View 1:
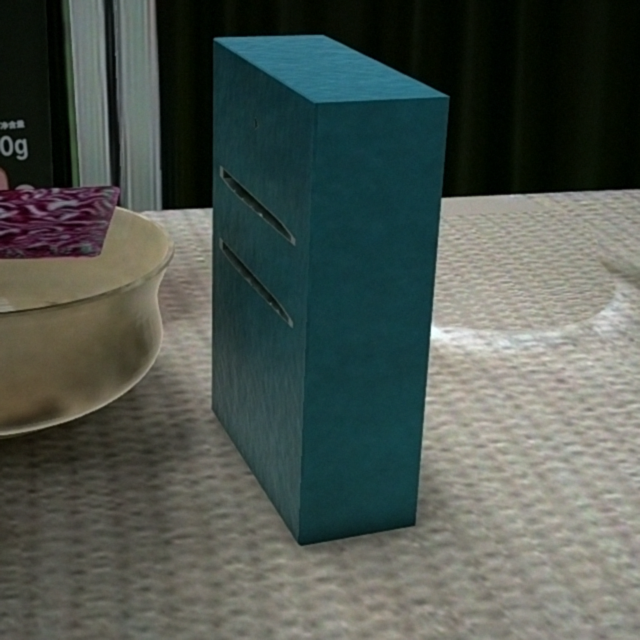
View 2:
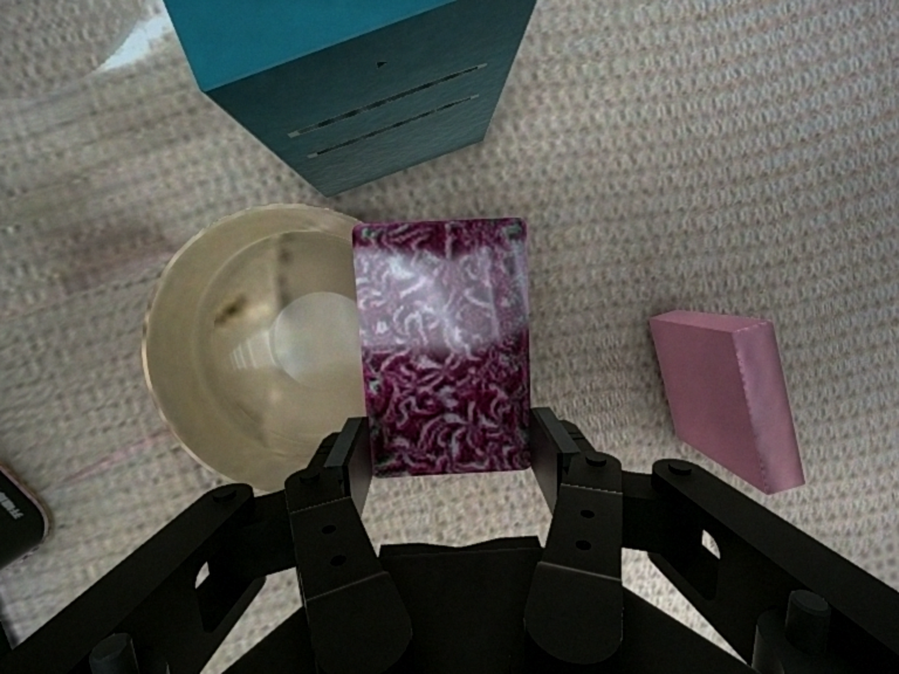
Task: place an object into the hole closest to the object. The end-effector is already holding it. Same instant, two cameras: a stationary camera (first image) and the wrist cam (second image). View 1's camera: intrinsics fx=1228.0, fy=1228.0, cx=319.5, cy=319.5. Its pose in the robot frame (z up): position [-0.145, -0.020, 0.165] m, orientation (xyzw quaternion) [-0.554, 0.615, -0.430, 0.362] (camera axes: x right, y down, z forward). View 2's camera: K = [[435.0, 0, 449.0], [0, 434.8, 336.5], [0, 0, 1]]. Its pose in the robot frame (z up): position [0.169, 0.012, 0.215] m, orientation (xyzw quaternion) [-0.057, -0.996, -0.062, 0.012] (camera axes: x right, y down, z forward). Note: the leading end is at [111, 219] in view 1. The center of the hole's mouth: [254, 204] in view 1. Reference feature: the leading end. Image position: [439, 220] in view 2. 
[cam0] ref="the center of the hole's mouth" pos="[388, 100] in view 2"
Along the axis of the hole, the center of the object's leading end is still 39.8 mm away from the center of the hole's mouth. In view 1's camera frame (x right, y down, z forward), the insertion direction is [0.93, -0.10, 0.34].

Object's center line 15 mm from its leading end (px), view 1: [52, 219]
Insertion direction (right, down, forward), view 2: [-0.34, -0.93, -0.13]
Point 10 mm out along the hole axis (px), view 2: [399, 132]
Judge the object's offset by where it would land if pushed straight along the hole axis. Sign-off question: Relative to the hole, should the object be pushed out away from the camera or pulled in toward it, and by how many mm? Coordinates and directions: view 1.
Out away from the camera, 2.2 mm
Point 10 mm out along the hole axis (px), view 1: [219, 207]
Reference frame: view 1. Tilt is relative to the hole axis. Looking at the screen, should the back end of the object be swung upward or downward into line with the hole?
downward
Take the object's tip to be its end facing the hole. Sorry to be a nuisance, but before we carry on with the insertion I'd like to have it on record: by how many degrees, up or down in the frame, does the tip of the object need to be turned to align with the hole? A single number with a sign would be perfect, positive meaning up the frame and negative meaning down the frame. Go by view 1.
+4°
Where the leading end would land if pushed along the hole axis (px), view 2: [395, 98]
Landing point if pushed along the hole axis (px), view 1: [257, 208]
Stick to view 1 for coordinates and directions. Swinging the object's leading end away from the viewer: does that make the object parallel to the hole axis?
Yes
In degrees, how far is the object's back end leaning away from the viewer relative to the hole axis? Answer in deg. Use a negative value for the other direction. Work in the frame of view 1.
17
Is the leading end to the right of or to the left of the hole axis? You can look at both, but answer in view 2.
Right
